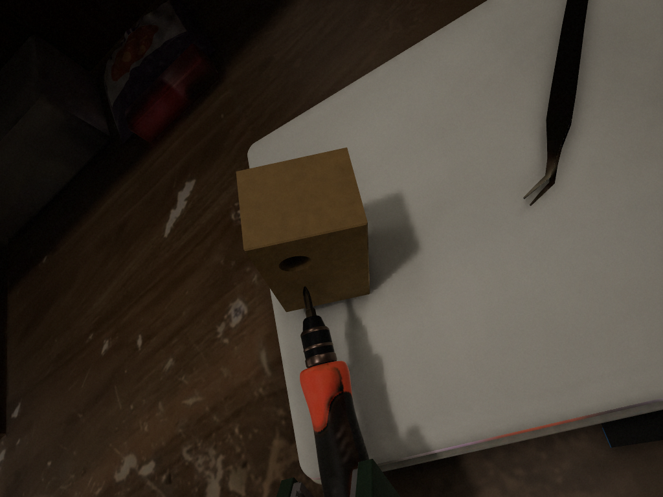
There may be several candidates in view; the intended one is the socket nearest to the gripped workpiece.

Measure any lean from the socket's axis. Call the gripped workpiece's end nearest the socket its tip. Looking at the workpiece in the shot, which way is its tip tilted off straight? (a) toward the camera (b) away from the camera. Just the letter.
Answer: a
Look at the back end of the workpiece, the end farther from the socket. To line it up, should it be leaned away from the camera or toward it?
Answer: Toward it
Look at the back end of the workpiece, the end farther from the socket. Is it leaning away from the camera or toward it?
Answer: Away
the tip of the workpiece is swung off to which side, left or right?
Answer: left
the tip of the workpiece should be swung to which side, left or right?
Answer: right
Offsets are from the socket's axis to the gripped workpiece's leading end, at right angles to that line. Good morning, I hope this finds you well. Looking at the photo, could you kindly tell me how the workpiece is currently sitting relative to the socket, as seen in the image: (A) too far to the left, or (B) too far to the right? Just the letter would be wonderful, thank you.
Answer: B
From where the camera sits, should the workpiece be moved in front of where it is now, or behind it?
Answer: in front
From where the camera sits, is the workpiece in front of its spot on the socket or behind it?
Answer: behind
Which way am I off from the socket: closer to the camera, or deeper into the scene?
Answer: Deeper into the scene.
